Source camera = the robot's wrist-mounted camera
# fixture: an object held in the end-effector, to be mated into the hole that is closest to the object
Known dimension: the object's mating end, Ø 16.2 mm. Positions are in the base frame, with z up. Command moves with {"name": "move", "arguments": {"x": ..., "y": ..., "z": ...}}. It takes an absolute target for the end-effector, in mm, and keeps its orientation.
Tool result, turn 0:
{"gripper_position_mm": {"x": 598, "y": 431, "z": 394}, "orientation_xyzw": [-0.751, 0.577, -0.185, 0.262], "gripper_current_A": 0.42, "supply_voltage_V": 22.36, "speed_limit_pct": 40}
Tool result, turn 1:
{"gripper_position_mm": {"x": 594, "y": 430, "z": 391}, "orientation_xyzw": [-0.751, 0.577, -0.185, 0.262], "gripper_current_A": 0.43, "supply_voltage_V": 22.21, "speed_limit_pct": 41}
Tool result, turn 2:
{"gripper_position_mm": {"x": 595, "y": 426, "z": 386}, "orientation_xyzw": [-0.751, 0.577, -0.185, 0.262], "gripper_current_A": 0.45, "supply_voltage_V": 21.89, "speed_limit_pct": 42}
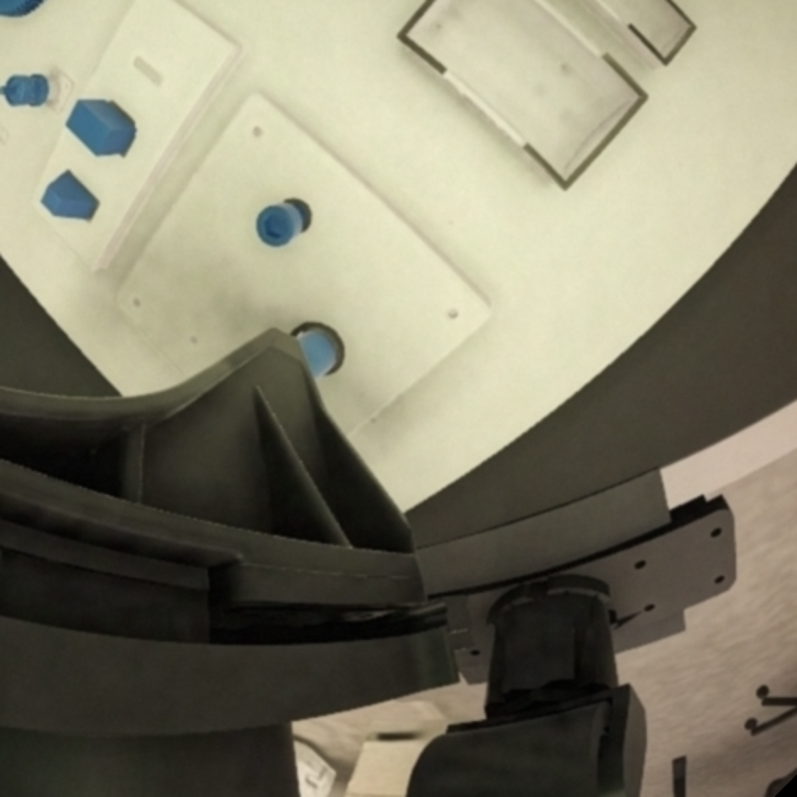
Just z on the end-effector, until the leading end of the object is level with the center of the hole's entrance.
{"name": "move", "arguments": {"x": 595, "y": 426, "z": 381}}
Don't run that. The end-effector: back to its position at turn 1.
{"name": "move", "arguments": {"x": 594, "y": 430, "z": 391}}
